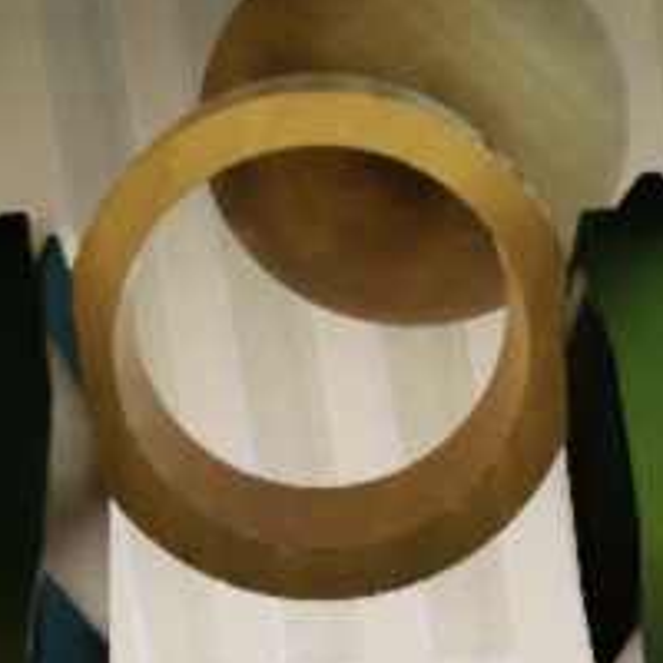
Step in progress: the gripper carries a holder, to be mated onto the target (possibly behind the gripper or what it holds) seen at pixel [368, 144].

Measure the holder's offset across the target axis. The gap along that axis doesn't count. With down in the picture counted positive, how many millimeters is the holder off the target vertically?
13.8 mm
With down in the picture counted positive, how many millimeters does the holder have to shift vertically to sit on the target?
-13.8 mm
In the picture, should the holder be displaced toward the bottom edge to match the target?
No
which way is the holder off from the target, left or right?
left
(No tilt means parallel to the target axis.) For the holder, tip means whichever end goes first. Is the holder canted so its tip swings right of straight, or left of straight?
Left
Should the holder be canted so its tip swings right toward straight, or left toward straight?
Right
